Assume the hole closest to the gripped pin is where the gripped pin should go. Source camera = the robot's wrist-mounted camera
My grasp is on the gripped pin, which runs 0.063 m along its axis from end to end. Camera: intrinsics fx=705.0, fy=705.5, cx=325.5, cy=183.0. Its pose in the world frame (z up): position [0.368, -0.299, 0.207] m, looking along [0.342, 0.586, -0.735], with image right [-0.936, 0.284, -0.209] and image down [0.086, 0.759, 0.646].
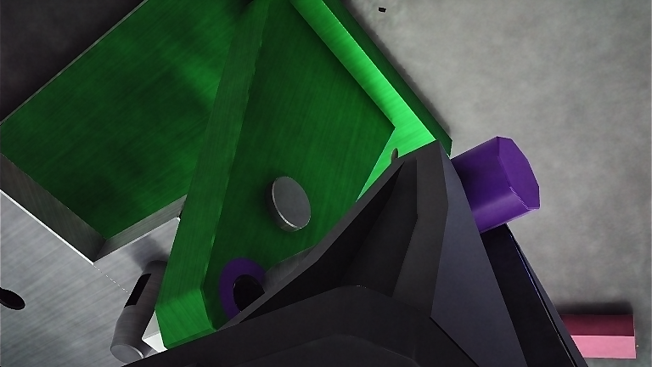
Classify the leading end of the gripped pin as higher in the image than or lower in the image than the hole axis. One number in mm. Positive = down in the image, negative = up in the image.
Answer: -0.3

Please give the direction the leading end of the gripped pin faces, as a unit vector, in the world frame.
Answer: [0.91, 0.40, 0.02]

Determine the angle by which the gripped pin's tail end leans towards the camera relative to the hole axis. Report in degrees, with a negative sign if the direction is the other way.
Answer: 0

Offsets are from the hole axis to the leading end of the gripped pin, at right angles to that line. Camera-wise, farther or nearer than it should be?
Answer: Farther

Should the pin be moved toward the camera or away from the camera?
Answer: toward the camera

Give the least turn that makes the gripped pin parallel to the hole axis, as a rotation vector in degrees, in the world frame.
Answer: [0, 0, 0]

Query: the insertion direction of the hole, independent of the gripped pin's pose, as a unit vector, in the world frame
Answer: [0.91, 0.41, 0.01]

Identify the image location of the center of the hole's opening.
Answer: (249, 296)

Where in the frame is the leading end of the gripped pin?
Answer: (270, 286)

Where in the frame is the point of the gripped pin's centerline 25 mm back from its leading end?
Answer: (355, 247)

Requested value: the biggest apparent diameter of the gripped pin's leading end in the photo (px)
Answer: 30

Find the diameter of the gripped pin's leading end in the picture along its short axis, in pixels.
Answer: 19

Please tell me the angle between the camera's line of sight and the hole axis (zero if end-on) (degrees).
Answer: 48

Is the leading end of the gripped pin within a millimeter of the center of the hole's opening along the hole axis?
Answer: No

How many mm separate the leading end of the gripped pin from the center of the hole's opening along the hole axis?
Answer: 2.6 mm

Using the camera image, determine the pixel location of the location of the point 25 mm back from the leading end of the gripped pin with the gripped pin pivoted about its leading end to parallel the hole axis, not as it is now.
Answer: (355, 247)

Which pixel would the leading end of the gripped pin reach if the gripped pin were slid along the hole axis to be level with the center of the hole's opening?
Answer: (261, 289)

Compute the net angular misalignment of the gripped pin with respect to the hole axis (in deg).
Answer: 0
